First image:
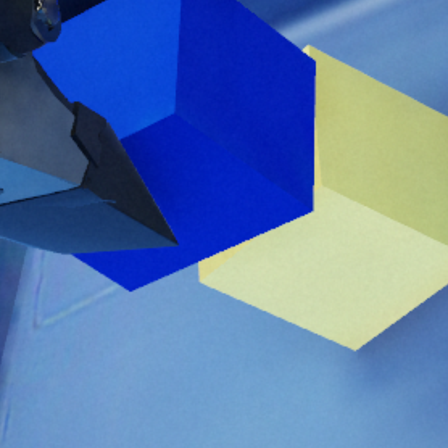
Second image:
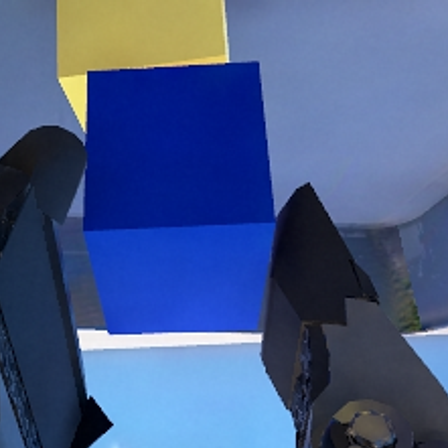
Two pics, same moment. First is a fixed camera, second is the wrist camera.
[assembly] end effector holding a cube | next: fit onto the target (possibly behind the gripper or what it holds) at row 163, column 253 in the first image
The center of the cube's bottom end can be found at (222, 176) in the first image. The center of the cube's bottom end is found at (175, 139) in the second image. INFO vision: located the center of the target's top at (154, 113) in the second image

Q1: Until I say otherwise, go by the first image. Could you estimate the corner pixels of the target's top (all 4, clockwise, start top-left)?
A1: (191, 142), (308, 44), (321, 185), (197, 282)
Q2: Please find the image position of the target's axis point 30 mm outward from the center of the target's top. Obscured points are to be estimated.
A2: (94, 84)
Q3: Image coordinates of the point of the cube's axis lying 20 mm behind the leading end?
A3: (133, 114)
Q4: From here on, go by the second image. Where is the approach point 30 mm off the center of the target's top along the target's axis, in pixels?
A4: (160, 272)
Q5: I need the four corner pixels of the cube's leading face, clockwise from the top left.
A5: (87, 71), (258, 61), (245, 193), (109, 200)
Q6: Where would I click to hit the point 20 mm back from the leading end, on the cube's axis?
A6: (178, 234)
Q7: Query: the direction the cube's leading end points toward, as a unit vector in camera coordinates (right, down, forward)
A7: [-0.01, -0.90, 0.43]
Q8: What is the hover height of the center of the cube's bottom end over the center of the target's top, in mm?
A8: 4
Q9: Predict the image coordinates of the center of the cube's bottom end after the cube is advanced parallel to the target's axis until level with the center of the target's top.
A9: (174, 118)
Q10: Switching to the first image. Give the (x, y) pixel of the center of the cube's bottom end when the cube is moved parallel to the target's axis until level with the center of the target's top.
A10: (244, 187)
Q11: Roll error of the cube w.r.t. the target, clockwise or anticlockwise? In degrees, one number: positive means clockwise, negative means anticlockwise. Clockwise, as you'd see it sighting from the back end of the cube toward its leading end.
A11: 7
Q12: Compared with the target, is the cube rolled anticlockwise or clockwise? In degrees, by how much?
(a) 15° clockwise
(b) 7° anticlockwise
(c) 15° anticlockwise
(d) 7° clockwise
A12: d
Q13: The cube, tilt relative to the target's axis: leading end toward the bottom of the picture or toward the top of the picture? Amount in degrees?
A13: 7° down
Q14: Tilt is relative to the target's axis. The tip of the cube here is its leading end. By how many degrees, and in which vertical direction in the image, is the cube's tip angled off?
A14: 7° down
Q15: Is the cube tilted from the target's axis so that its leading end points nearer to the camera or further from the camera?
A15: further
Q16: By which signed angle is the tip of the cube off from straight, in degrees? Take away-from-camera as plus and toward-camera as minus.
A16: +7°
